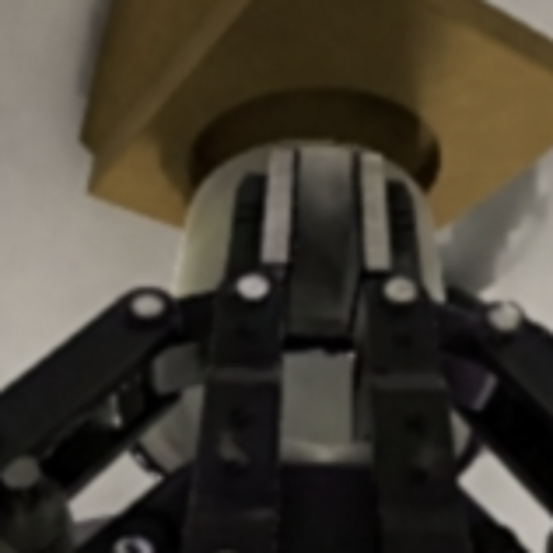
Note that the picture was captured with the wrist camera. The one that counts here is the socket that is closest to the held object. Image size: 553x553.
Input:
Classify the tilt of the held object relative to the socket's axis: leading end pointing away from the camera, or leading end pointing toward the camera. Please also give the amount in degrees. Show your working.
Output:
If it were straight, the held object would be seen about 58° from end-on
It's seen about 44° from end-on
Its back end leans 58 - 44 = 14° toward the camera, so its leading end points away from the camera
=> 14° away
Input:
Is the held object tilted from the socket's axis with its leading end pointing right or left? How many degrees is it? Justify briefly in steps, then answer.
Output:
Leading end at (310, 229)
50 mm back along its center line: (305, 350)
If it were straight, that would be at (313, 370)
The difference has a component of 6.7 px left
At about 3.53 px/mm, that's 6.7 / 3.53 = 1.9 mm
Its back end leans asin(1.9 / 50) = 2° that way, so its leading end points right
=> 2° right
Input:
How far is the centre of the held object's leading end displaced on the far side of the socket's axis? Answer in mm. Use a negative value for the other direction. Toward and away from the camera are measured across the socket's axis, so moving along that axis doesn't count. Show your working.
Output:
Leading end at (310, 229), socket at (314, 172)
Gap along the axis ≈ 9.8 mm
Pushed straight in, it lands at (309, 204)
Its miss has a component of 32.1 px away from the camera
Scale that way ≈ 1.76 px/mm
Offset = 32.1 / 1.76 = 18.2 mm
=> 18.2
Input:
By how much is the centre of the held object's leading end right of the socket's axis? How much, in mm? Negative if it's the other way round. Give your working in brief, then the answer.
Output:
Leading end at (310, 229), socket at (314, 172)
Gap along the axis ≈ 9.8 mm
Pushed straight in, it lands at (309, 204)
Its miss has a component of 6.0 px left
Scale that way ≈ 3.1 px/mm
Offset = 6.0 / 3.1 = 1.9 mm
=> -1.9
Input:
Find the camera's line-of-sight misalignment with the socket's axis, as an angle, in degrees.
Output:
54
